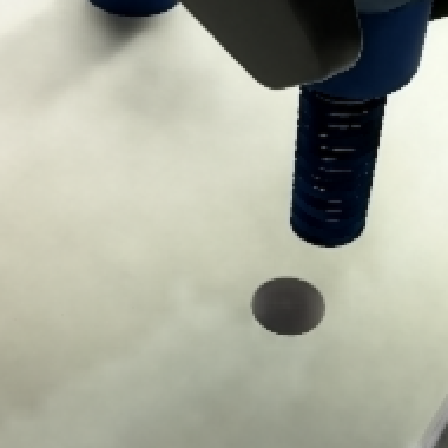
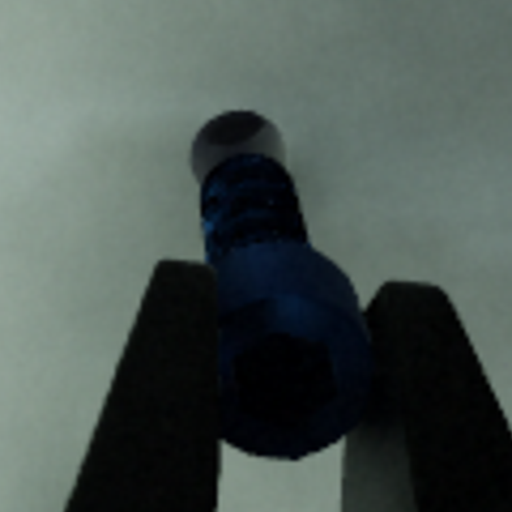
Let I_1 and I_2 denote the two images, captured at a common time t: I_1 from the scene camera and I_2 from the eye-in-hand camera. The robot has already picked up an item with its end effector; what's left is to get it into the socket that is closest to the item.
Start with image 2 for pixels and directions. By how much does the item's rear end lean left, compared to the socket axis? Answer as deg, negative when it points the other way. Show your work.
Leading end at [246, 194]
20 mm back along its center line: [271, 316]
If it were straight, that would be at [273, 308]
The difference has a component of 4.0 px left
At about 13.96 px/mm, that's 4.0 / 13.96 = 0.3 mm
Its rear end leans asin(0.3 / 20) = 1° that way, so its leading end points right
So: 1
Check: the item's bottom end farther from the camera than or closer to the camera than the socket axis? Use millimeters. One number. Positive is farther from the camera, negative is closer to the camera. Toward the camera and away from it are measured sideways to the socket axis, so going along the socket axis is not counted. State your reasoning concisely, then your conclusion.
Image 2: leading end at [246, 194], socket at [239, 156]
Image 1: leading end at [327, 222], socket at [288, 305]
Let g be the gap along the axis, d the offset away from image 2's camera, and s the offset to the right in image 2
s ≈ -0.1 mm
In image 2 it looks 3.3 mm out along the axis: 0.39 g + 0.92 d = 3.3
In image 1 it looks 9.3 mm out along the axis: 0.62 g + 0.33 d - 0.71 s = 9.3
Solving: g = 16.8 mm, d = -3.5 mm
So: -3.5
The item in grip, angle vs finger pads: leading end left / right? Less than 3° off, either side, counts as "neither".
neither
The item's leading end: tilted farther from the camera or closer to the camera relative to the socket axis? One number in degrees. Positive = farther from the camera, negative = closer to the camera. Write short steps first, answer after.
If it were straight, the item would be seen about 24° from end-on
It's seen about 26° from end-on
Its rear end leans 26 - 24 = 2° farther from the camera, so its leading end points closer to the camera
So: -2
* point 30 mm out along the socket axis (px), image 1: [310, 110]
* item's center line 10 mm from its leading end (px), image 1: [336, 149]
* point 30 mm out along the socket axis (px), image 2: [274, 306]
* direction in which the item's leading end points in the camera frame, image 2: [-0.03, -0.28, 0.96]
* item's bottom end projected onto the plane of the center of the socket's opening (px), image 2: [230, 123]
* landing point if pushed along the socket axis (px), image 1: [313, 316]
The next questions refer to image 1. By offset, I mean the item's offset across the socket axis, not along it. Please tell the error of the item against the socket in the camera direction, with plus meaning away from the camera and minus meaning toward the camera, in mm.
-1.3 mm
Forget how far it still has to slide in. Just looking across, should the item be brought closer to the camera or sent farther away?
farther away
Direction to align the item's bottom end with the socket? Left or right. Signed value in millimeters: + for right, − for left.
-3.2
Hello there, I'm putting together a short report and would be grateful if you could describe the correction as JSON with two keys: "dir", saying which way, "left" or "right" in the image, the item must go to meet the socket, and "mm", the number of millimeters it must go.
{"dir": "left", "mm": 3.2}
